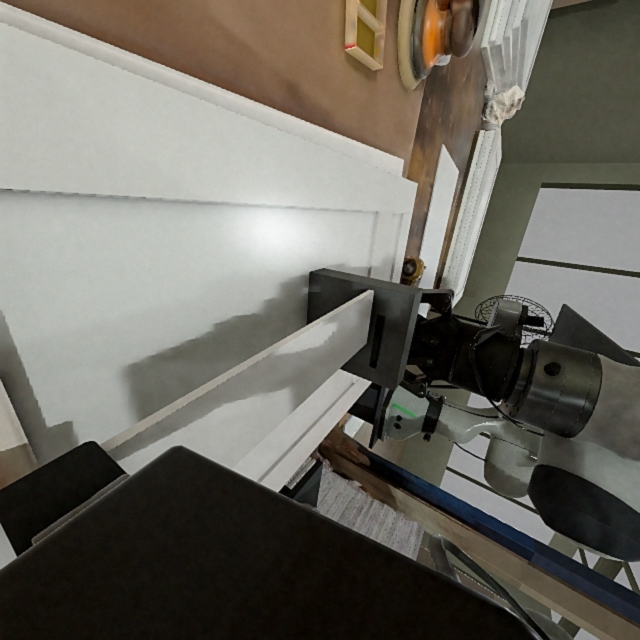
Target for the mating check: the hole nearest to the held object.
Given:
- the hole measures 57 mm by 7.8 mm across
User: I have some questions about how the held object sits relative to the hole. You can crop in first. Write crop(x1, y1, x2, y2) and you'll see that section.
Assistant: crop(170, 210, 420, 460)
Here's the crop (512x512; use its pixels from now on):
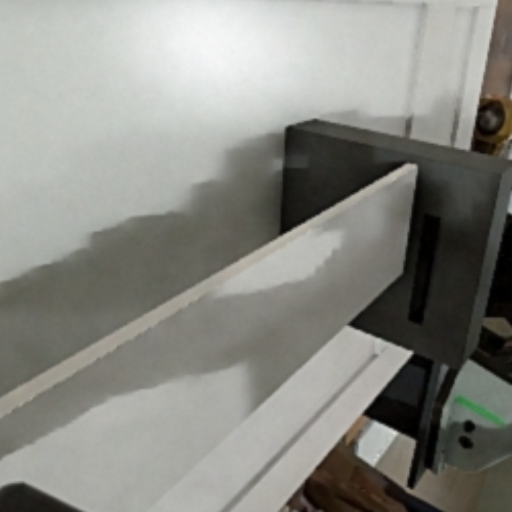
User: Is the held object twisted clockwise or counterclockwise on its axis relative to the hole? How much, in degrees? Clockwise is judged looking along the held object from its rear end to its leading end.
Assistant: 0 degrees
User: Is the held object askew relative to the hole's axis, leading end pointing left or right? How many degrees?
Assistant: 0 degrees
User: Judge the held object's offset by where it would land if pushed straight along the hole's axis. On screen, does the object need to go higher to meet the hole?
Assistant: No
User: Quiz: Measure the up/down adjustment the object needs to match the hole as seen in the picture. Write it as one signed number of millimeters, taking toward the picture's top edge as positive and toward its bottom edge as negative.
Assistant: -25 mm
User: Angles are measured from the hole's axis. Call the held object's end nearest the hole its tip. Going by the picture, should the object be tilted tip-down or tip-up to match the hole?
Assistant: tip-down
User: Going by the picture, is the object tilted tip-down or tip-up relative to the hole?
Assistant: tip-up
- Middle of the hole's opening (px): [423, 271]
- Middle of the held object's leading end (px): [405, 220]
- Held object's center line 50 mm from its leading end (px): [353, 259]
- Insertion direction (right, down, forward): [0.54, -0.29, 0.79]
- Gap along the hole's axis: 3 mm
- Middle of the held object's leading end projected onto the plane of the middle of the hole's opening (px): [408, 218]
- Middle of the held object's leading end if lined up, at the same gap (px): [420, 273]
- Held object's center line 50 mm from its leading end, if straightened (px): [353, 255]
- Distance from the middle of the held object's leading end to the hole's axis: 27 mm
